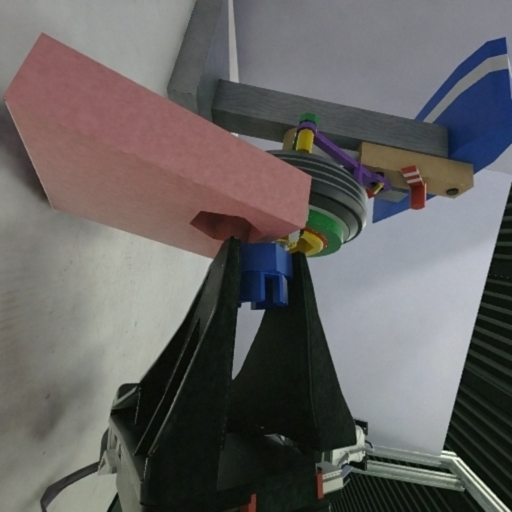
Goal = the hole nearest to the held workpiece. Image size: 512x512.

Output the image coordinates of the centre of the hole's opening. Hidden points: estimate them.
[226, 229]

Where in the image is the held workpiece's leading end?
[256, 254]

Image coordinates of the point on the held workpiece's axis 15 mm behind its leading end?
[256, 285]

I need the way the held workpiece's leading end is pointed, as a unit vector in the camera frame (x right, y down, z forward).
[-0.01, -0.94, 0.33]

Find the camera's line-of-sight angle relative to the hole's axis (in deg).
67.8

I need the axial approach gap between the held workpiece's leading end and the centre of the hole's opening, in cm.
0.71

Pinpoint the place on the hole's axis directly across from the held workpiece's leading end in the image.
[223, 243]

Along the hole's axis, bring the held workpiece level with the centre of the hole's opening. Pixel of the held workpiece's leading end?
[258, 240]

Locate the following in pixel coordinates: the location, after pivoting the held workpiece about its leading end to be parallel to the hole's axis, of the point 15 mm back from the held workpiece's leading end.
[250, 285]

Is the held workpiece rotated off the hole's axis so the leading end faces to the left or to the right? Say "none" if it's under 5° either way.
left

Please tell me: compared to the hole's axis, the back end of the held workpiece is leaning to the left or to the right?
right

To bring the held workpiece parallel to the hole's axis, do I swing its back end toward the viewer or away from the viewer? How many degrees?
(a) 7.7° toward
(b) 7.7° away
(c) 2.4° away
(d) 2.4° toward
c

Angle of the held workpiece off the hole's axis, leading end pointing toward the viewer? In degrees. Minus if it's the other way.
-2.4

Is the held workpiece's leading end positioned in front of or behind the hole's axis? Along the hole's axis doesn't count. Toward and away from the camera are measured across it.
behind
